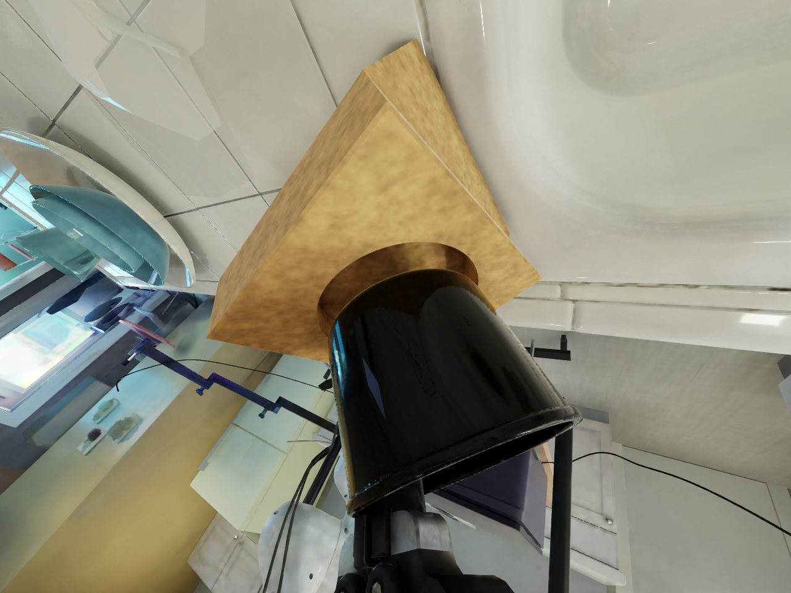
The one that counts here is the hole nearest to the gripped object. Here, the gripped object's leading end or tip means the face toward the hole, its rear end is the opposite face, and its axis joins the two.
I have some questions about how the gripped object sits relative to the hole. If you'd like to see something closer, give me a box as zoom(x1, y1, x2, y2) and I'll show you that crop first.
zoom(200, 130, 650, 580)
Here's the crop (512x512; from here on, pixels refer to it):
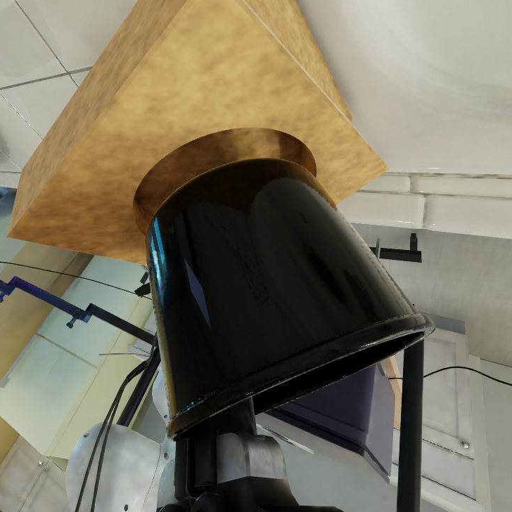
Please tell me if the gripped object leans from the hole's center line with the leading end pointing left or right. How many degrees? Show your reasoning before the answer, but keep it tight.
Leading end at (232, 218)
50 mm back along its center line: (287, 348)
If it were straight, that would be at (276, 351)
The difference has a component of 11.4 px right
At about 3.33 px/mm, that's 11.4 / 3.33 = 3.4 mm
Its rear end leans asin(3.4 / 50) = 4° that way, so its leading end points left
=> 4 degrees left
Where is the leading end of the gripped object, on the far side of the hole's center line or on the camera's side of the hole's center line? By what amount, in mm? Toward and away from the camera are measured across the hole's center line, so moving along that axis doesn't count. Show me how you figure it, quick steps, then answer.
Leading end at (232, 218), hole at (228, 202)
Gap along the axis ≈ 8.0 mm
Pushed straight in, it lands at (227, 203)
Its miss has a component of 0.1 px away from the camera
Scale that way ≈ 1.42 px/mm
Offset = 0.1 / 1.42 = 0.1 mm
=> 0.1 mm to the far side
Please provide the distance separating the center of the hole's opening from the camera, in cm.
12.9 cm
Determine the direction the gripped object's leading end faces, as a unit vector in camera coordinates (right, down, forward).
[-0.31, -0.72, 0.62]
